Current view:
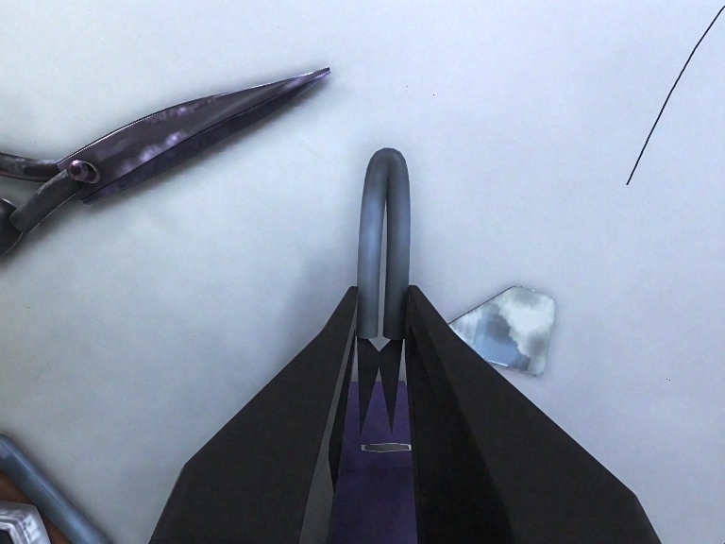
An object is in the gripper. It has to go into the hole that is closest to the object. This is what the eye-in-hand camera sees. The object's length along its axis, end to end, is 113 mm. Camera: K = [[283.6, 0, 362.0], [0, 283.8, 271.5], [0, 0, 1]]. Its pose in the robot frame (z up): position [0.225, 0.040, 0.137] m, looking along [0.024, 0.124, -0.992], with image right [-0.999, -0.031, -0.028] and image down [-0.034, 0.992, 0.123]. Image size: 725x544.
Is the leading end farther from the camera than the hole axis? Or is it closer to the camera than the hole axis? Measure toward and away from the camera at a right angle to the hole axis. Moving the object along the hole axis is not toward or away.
Farther

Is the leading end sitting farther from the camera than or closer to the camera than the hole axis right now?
Farther

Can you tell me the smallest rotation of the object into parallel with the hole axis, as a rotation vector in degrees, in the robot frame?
[-2, 0, 0]
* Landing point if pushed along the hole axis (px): [375, 442]
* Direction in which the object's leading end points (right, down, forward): [-0.04, 0.99, 0.09]
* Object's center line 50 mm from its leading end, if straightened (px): [380, 316]

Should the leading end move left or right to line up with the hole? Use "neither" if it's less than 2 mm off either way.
Right

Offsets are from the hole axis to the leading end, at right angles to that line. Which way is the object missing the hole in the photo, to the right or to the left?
It's missing it to the left.

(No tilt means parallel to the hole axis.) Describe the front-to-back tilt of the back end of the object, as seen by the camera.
Leaning away from the camera

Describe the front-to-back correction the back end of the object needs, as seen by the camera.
Leaning toward the camera
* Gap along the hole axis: 2.6 mm

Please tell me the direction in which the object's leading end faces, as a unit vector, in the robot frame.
[0.00, 1.00, 0.03]
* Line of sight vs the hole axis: 51 degrees

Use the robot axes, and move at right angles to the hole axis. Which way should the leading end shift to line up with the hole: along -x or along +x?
-x
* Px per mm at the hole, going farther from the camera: 1.8
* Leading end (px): [375, 436]
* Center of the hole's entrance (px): [386, 447]
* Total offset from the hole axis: 5.0 mm
